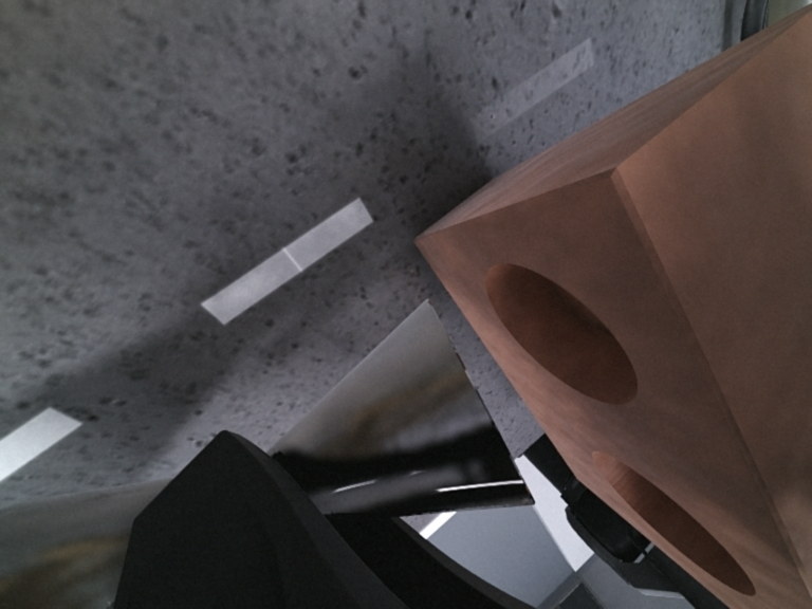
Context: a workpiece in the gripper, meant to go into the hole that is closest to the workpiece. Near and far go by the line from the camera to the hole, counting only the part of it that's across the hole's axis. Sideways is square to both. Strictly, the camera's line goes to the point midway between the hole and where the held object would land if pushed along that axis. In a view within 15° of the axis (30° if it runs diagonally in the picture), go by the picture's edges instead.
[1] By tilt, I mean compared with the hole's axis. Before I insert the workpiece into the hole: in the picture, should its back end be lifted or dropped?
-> Dropped
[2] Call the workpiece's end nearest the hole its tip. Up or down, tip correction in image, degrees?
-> Up 14°
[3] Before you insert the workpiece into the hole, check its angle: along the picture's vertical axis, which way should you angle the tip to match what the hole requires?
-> Up
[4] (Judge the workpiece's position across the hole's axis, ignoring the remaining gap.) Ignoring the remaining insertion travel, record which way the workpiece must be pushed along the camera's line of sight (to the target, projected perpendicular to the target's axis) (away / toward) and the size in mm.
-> Away, 13.0 mm
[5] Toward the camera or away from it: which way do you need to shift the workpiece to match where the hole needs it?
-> Away
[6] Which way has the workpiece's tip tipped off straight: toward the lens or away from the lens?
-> Toward the lens, by 7°.
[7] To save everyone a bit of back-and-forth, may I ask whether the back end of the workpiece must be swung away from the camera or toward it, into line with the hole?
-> Toward
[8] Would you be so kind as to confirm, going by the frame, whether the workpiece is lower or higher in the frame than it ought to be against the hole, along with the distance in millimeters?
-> Higher, 1.0 mm
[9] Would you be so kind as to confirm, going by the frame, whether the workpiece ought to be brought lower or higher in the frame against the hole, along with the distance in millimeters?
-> Lower, 1.0 mm
